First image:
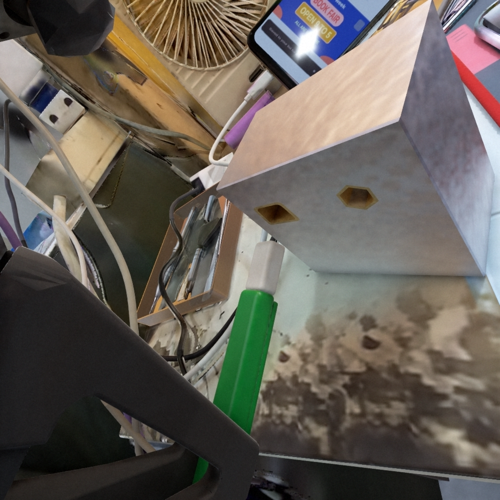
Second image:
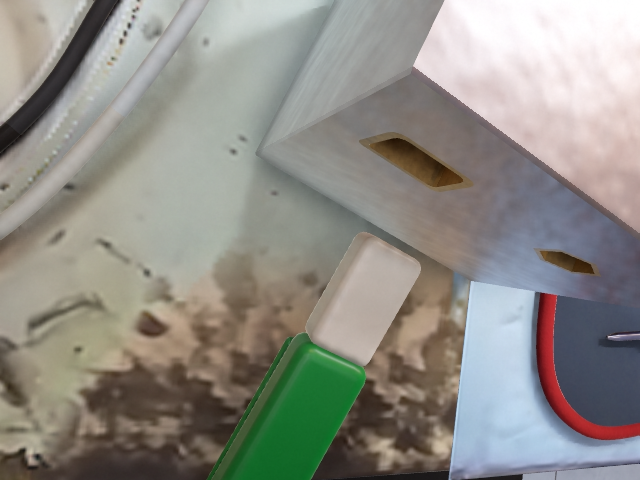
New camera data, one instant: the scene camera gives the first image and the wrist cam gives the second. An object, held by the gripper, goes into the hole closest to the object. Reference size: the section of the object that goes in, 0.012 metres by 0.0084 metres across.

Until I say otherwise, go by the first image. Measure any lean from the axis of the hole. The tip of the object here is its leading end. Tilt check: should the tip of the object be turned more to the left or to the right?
right

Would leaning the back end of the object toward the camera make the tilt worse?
No

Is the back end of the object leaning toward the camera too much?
No

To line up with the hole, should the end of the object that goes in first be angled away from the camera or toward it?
away

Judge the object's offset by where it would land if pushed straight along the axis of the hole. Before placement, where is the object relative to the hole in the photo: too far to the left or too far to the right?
It's too far to the right.

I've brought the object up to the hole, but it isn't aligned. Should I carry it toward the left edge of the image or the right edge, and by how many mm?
The left edge, 3 mm

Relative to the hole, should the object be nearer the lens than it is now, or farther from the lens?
Farther
